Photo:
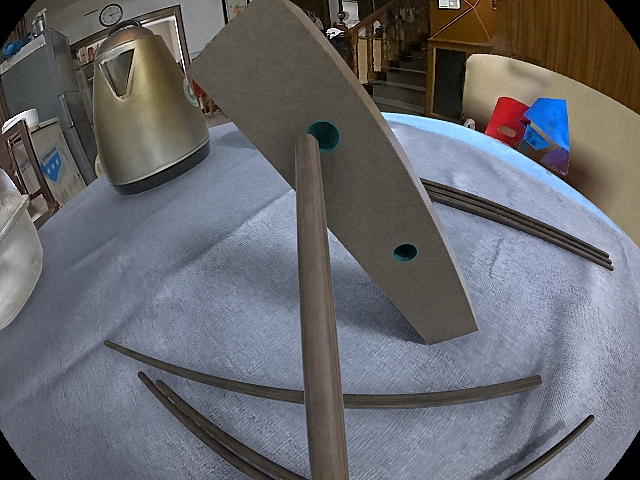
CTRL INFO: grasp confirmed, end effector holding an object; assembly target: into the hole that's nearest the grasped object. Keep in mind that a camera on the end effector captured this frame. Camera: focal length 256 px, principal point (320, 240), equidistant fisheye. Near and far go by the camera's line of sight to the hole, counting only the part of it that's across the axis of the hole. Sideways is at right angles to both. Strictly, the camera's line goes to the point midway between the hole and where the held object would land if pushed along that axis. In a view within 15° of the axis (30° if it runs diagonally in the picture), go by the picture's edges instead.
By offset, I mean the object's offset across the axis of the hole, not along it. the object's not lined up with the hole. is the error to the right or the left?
to the left
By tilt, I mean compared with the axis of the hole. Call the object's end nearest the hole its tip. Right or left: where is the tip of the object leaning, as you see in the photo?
left
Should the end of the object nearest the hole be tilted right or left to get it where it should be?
right
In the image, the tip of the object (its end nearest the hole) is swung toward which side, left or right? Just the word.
left
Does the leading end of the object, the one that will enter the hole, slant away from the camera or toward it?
toward
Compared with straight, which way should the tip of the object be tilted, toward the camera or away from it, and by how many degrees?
Away from the camera, 17°
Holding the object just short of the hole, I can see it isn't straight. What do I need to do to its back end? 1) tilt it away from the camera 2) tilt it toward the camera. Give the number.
2
